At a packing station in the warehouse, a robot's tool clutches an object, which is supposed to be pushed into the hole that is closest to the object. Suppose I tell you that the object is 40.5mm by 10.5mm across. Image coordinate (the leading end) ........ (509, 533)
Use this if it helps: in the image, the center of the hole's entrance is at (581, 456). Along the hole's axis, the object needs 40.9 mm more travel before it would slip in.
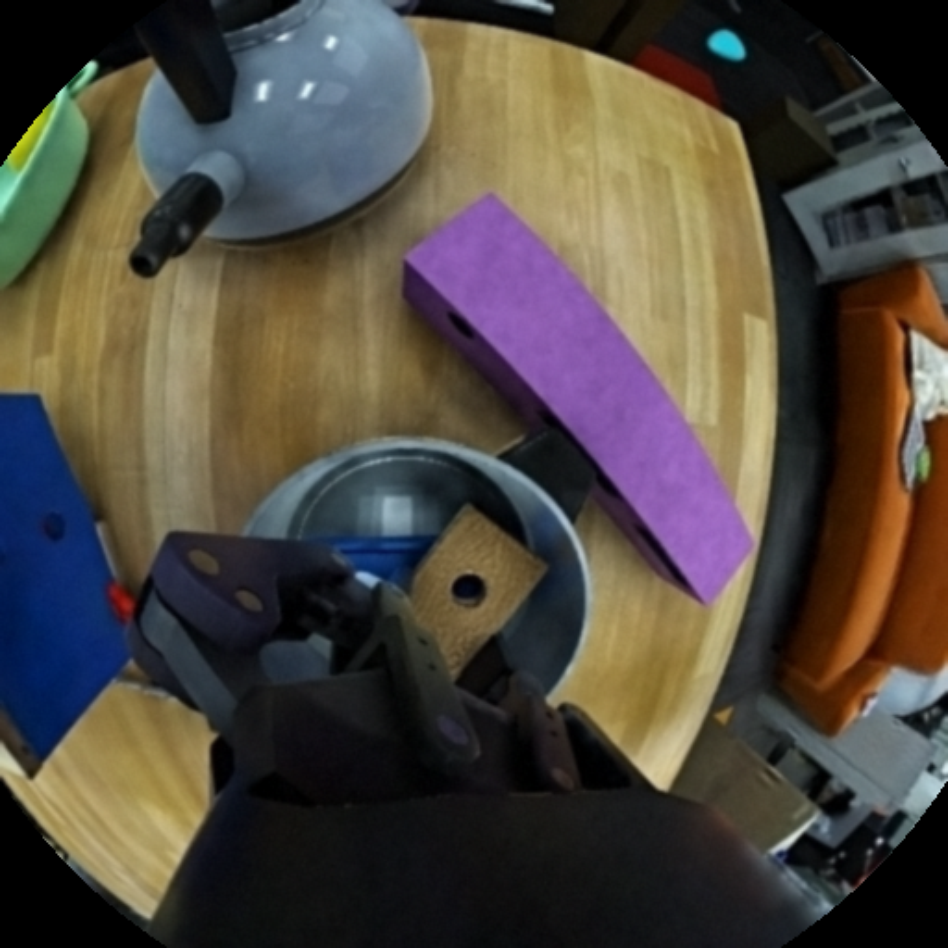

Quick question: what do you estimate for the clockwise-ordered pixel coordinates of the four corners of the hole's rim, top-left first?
(541, 417), (553, 417), (619, 495), (604, 489)
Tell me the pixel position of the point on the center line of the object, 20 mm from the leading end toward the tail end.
(477, 574)
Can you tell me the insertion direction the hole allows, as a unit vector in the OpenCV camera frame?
[0.70, -0.72, 0.03]
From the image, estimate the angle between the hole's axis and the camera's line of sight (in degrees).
75.7
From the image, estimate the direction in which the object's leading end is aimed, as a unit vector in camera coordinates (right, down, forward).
[0.61, -0.79, 0.06]
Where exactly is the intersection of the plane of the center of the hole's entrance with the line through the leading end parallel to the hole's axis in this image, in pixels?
(580, 458)
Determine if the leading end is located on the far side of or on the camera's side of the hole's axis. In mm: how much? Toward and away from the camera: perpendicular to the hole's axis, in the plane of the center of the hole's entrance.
Can't tell exactly from this view: somewhere between 4.0 mm to the camera's side and 9.0 mm to the far side. A closer look or another angle would help.
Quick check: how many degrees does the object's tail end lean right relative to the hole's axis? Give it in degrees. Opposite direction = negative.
6.7
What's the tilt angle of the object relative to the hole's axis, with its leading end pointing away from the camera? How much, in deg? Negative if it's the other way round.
0.9
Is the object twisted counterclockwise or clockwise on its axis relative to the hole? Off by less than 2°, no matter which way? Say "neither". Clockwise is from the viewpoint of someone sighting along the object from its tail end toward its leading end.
counterclockwise
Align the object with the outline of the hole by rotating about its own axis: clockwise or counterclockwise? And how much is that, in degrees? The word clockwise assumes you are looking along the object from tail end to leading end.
9.7° clockwise
